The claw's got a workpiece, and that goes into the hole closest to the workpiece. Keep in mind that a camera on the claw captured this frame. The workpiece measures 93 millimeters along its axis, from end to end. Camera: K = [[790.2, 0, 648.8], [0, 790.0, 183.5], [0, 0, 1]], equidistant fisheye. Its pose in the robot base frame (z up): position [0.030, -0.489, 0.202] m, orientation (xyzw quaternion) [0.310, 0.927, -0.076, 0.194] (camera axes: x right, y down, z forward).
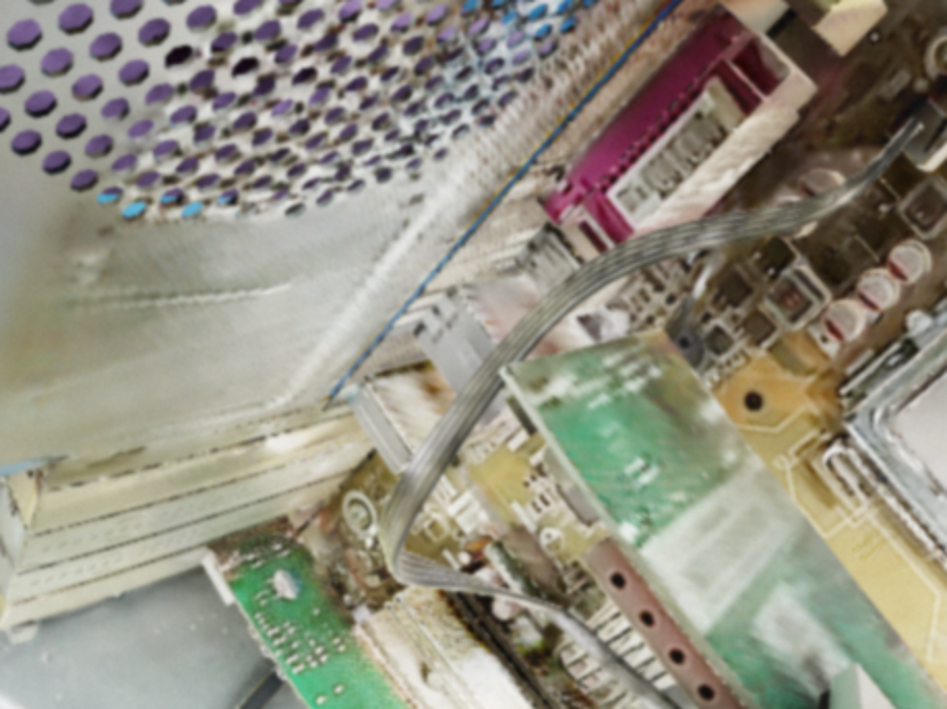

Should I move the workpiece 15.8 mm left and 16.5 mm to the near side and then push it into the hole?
No. Swing the workpiece's back end 3° right, pivoting on its leading end. Then make that move, and slide it straight in.
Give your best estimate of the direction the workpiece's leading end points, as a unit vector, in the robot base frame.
[0.07, -1.00, -0.04]
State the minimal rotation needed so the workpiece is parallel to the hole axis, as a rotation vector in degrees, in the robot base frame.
[-2, 0, 2]
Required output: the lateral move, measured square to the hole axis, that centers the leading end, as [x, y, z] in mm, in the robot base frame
[4.1, 0.5, 22.4]
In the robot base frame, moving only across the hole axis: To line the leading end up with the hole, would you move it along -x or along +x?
+x
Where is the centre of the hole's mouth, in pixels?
(264, 84)
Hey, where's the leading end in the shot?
(576, 359)
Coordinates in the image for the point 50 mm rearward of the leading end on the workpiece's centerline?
(773, 624)
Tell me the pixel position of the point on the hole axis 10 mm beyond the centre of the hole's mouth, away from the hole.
(288, 126)
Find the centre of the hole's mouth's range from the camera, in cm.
13.3 cm
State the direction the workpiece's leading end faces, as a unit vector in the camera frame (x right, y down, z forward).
[-0.58, -0.75, 0.32]
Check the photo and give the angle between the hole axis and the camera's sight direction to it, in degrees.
50°
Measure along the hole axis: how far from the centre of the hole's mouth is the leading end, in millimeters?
62.6 mm
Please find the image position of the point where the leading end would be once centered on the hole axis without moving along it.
(472, 407)
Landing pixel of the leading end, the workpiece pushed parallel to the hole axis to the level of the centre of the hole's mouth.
(370, 81)
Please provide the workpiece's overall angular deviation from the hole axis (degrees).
3°
